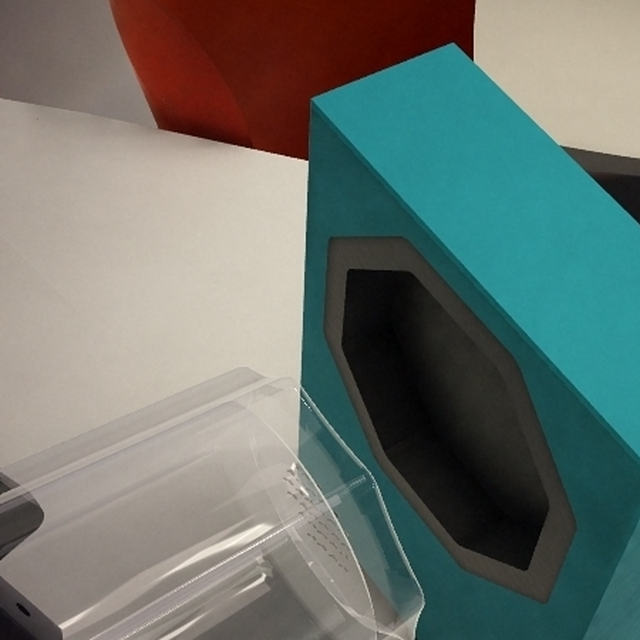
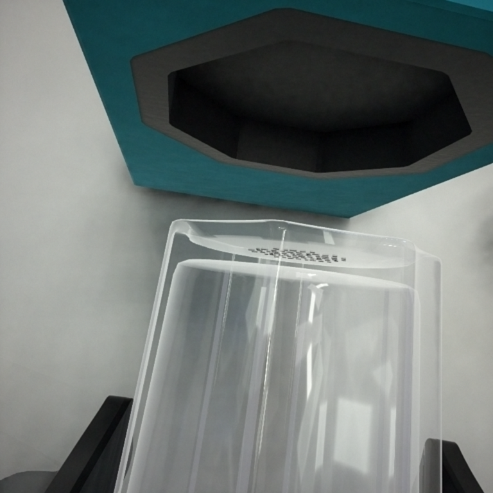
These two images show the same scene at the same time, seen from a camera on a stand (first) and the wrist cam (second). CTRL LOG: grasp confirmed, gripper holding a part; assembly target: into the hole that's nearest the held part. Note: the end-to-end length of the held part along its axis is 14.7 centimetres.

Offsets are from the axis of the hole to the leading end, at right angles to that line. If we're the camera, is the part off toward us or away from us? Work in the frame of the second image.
away from us
